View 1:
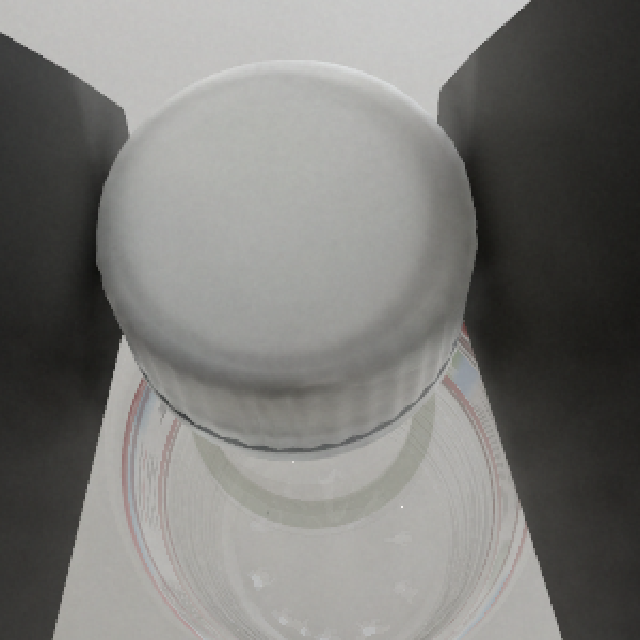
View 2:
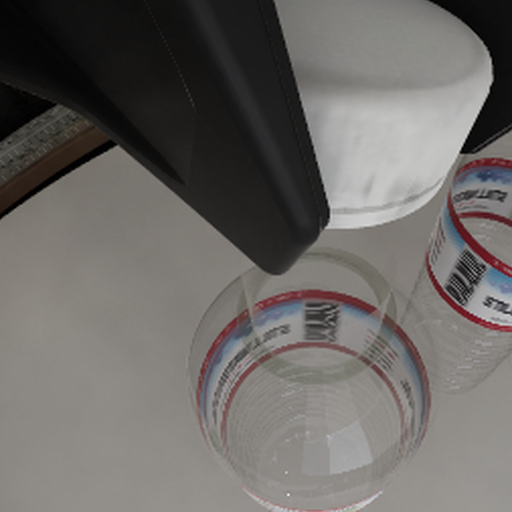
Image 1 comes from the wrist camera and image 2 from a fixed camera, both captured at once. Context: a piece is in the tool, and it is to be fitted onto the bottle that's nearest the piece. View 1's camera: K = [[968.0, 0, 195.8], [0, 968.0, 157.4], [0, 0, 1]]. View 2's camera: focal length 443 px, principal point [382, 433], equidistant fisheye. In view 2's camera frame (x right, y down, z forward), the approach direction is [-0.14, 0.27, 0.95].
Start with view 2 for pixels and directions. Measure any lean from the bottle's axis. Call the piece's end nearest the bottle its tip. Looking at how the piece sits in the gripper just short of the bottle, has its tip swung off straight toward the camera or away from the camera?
Its tip has swung 4.7° away from the camera.

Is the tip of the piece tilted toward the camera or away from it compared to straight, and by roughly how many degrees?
Away from the camera, 4.7°

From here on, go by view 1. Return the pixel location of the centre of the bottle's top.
[308, 395]

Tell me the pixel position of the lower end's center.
[290, 291]

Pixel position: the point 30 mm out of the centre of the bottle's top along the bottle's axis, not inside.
[298, 321]

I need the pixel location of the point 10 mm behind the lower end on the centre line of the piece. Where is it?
[284, 235]

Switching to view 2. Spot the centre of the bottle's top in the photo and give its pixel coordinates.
[316, 306]

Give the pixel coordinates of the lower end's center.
[327, 132]

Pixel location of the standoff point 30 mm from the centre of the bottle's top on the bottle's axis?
[321, 185]

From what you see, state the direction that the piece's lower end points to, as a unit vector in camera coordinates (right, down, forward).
[-0.21, 0.19, 0.96]

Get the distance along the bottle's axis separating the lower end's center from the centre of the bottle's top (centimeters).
3.8 cm

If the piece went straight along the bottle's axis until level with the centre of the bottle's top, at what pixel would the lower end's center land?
[318, 306]

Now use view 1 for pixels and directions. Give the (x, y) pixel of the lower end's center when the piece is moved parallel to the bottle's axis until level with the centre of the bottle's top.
[306, 394]

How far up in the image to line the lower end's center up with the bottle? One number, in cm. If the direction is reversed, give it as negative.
0.0

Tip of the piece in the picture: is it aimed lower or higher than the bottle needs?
lower

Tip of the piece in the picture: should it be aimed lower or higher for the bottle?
higher
